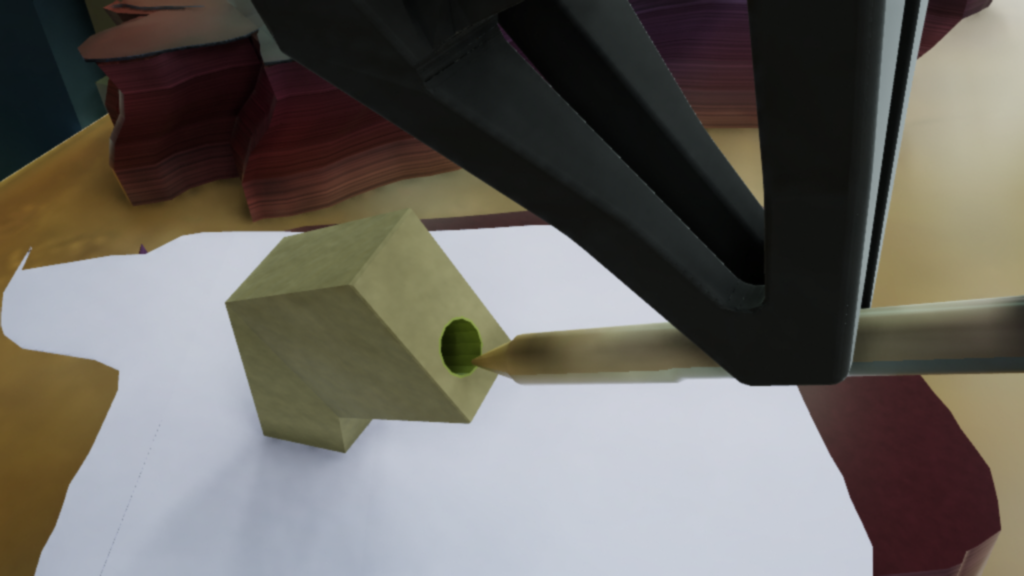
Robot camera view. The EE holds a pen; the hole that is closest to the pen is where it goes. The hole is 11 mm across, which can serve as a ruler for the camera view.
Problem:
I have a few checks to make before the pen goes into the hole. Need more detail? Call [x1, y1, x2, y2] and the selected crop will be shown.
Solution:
[380, 280, 570, 470]
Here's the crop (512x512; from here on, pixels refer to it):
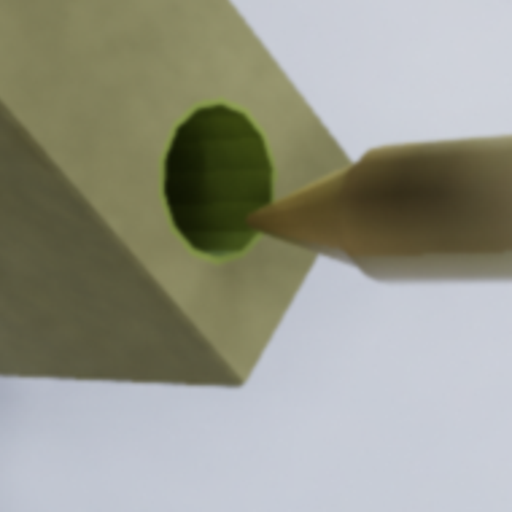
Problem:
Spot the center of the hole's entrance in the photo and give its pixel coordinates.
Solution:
x=219, y=180
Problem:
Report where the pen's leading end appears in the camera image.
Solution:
x=251, y=221
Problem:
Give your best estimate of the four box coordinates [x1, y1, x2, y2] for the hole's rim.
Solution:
[164, 105, 271, 255]
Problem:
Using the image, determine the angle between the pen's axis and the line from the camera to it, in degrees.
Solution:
45 degrees
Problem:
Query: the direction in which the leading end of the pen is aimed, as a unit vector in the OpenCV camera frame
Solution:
[-0.74, 0.10, 0.67]
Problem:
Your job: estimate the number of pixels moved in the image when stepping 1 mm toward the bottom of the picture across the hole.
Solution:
13.9
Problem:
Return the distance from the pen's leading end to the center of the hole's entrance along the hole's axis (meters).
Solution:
0.0007 m
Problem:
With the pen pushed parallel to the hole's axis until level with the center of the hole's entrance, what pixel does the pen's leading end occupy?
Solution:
x=244, y=221
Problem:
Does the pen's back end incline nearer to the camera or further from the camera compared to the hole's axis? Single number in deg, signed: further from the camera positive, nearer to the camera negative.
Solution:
-1
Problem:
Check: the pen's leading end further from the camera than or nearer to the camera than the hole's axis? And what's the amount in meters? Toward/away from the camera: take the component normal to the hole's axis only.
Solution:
further, 0.0024 m
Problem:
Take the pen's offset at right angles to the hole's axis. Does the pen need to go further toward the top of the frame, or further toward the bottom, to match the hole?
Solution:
Further toward the top
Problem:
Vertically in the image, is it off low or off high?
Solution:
Low
